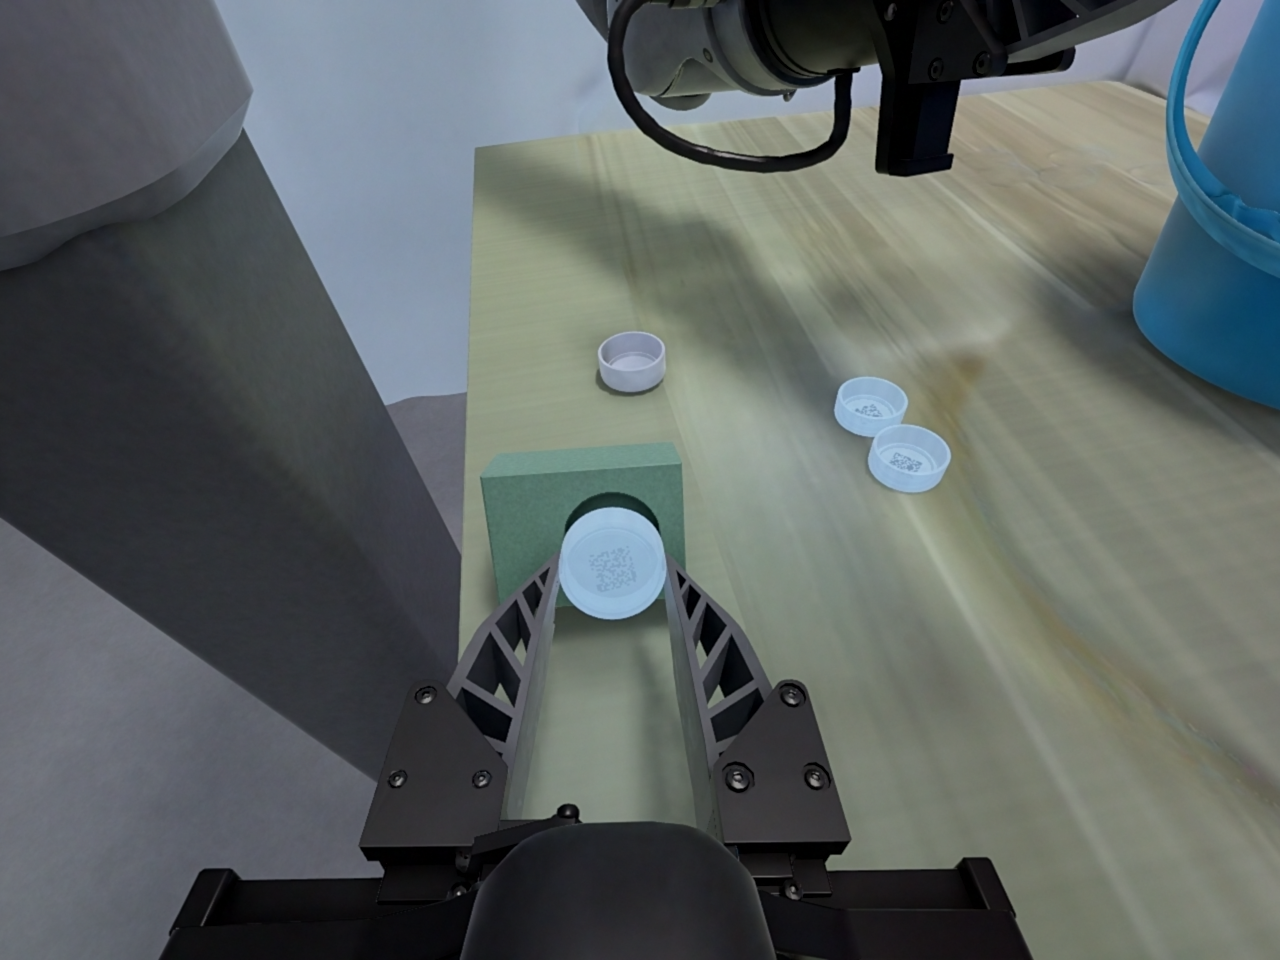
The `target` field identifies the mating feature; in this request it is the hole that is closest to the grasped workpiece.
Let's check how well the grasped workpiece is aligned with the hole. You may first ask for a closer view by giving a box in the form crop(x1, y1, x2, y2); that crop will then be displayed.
crop(530, 460, 710, 640)
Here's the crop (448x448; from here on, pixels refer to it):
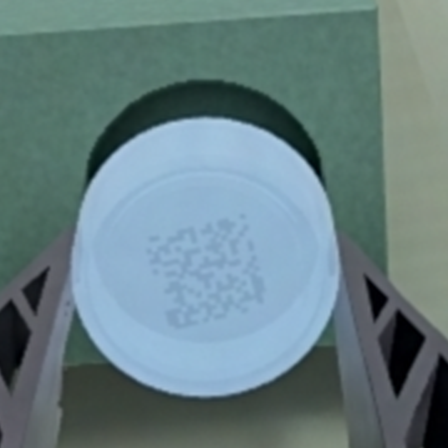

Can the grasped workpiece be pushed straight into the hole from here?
Yes. It's lined up and straight, so push it straight in.
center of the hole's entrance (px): (204,194)
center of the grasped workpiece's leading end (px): (206,238)
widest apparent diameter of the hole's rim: 243 px
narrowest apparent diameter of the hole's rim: 224 px
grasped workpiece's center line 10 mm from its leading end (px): (205,271)
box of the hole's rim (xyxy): [82, 79, 325, 304]
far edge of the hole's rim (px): (205,304)
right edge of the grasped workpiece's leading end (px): (333,236)
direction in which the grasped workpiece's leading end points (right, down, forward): [-0.04, -0.28, 0.96]
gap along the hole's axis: 14.1 mm
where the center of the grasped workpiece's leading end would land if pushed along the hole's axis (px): (205,195)
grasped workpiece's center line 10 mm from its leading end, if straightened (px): (206,272)
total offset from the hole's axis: 0.2 mm
